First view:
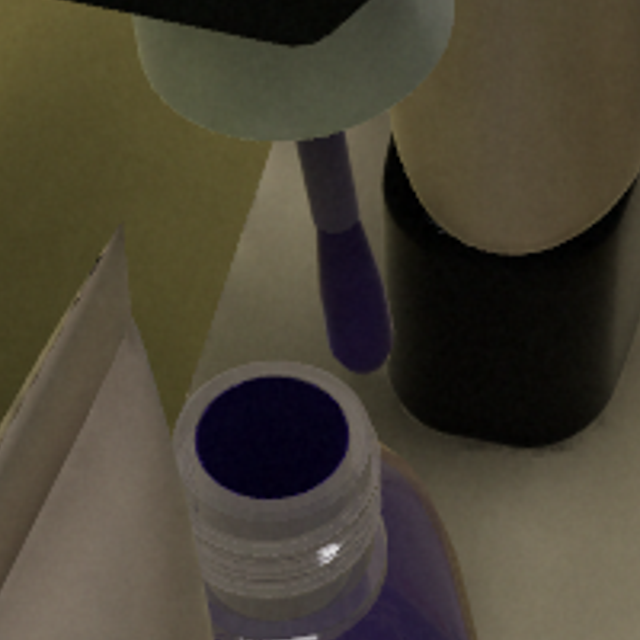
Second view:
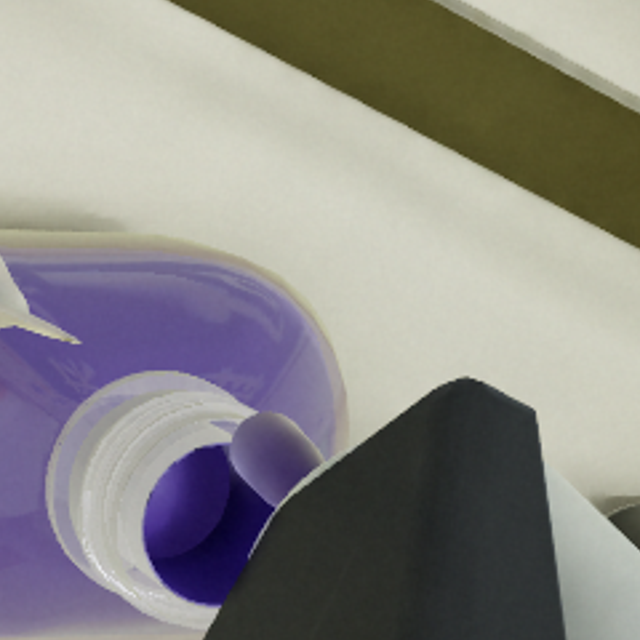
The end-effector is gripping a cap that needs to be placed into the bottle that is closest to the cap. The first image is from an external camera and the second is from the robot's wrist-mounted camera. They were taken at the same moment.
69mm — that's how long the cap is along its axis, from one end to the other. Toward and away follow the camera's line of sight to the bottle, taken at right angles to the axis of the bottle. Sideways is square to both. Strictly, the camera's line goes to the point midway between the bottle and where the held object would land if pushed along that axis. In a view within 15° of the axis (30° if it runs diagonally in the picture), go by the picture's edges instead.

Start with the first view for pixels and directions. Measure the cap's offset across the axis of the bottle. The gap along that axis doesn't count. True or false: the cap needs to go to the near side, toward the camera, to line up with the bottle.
True
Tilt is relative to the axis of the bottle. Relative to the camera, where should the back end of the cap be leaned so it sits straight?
Toward the camera
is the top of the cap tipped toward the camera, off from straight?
no
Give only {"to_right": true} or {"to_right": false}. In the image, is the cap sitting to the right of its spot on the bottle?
{"to_right": true}
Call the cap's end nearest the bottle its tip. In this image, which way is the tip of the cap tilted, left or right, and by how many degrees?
Right, 7 degrees
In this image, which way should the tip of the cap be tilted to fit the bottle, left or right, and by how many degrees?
Left, 7 degrees
